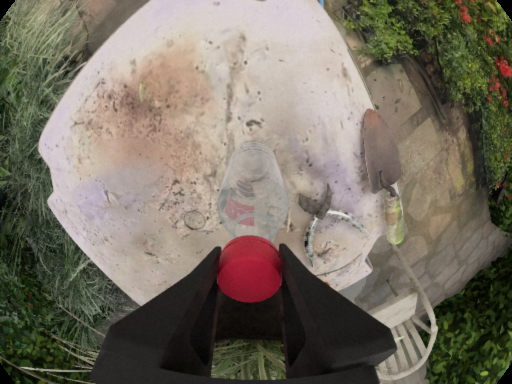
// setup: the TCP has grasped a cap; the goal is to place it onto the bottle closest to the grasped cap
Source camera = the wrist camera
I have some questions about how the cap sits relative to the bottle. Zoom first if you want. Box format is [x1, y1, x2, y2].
[180, 210, 310, 340]
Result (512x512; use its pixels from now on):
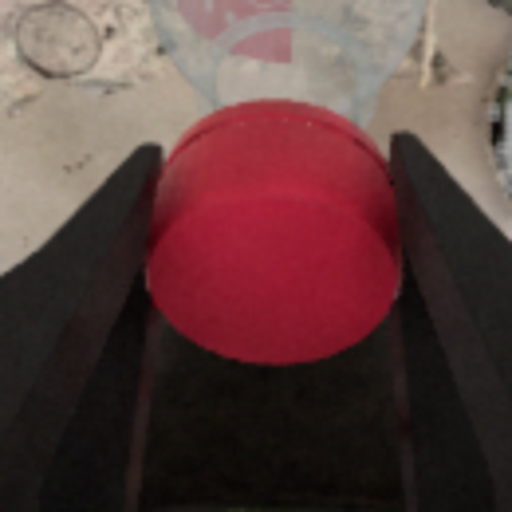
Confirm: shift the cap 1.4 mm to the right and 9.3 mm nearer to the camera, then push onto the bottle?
No. That move goes the wrong way. Swing the cap's tail end 5.1 degrees further from the camera, pivoting on its leading end. Move the cap 1.4 mm to the right and 9.3 mm further from the camera. Then guide it straight on.
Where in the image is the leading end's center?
[276, 196]
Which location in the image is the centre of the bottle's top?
[286, 151]
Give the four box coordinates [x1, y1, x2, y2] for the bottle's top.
[209, 90, 362, 206]
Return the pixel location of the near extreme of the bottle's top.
[287, 89]
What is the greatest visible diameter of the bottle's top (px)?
153 px
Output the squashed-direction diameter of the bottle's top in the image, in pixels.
115 px
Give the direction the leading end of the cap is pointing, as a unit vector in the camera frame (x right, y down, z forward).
[0.00, -0.35, 0.94]
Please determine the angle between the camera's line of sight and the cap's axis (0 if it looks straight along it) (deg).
38.6 degrees
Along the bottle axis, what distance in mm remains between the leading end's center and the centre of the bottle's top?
20.4 mm
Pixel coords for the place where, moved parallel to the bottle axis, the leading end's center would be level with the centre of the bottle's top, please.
[277, 106]
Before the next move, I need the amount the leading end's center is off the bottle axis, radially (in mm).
9.4 mm
